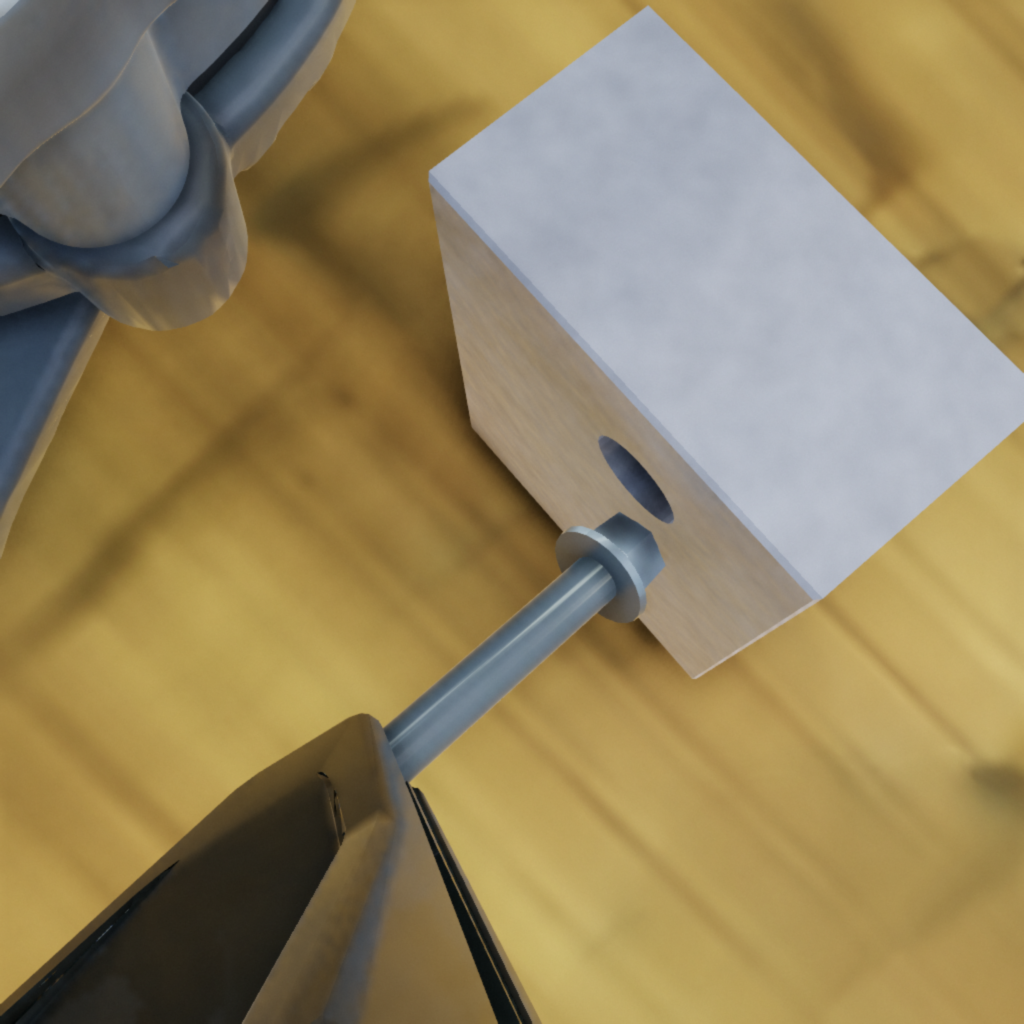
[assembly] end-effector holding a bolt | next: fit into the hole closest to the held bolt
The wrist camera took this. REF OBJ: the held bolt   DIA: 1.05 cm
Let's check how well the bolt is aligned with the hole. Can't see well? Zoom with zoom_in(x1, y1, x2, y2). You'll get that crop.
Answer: zoom_in(270, 190, 900, 820)
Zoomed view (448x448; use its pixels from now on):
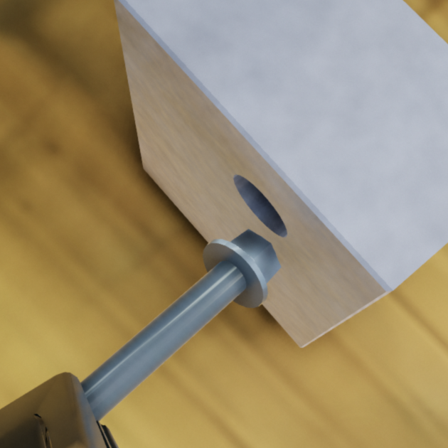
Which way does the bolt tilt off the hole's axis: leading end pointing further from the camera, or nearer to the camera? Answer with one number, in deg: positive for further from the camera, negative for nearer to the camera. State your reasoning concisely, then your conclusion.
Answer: If it were straight, the bolt would be seen about 78° from end-on
It's seen about 58° from end-on
Its tail end leans 78 - 58 = 20° nearer to the camera, so its leading end points further from the camera
Answer: 20
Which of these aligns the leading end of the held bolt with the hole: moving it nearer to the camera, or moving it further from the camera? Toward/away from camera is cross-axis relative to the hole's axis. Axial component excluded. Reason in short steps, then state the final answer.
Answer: Leading end at [261, 249], hole at [259, 206]
Gap along the axis ≈ 5.9 mm
Pushed straight in, it lands at [294, 222]
Its miss has a component of 15.7 px nearer to the camera
Scale that way ≈ 1.78 px/mm
Offset = 15.7 / 1.78 = 8.8 mm
Answer: further
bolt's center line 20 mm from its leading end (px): [156, 342]
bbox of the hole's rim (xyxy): [233, 174, 287, 237]
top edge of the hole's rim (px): [233, 175]
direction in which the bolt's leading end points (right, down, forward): [0.69, -0.55, 0.47]
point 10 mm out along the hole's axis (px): [208, 249]
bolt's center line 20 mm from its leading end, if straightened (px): [146, 346]
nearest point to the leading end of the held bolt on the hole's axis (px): [229, 231]
